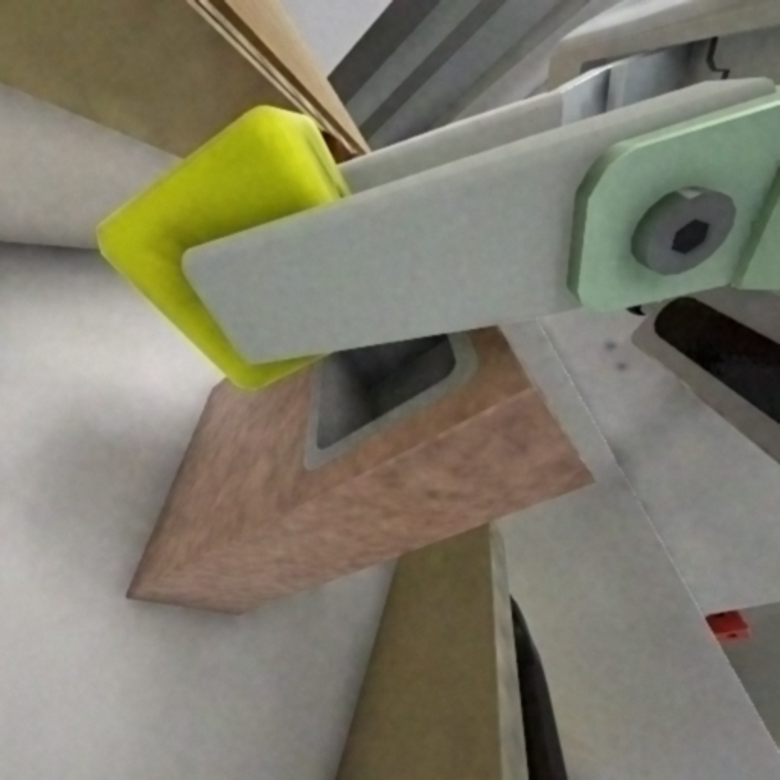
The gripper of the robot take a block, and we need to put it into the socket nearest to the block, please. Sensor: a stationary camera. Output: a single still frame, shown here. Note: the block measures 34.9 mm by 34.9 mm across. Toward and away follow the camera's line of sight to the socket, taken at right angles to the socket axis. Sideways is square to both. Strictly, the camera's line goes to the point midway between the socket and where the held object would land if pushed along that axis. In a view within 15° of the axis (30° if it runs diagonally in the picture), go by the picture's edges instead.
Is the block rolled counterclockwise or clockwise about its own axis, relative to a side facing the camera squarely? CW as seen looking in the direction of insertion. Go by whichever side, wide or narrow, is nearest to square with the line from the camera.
Clockwise
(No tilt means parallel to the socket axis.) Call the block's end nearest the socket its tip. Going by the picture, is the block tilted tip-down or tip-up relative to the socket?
tip-down
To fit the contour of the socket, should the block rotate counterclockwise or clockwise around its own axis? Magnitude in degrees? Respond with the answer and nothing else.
Clockwise, 1.5 degrees
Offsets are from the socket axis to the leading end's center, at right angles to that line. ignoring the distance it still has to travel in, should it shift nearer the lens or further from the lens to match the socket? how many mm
nearer the lens, 5 mm
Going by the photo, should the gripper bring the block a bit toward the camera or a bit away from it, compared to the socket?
A bit toward the camera, 5 mm.
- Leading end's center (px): [325, 325]
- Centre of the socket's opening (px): [374, 358]
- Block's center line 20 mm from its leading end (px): [267, 243]
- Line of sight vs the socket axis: 59.1 degrees
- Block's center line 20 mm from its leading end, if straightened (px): [250, 259]
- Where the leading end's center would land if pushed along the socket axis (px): [361, 357]
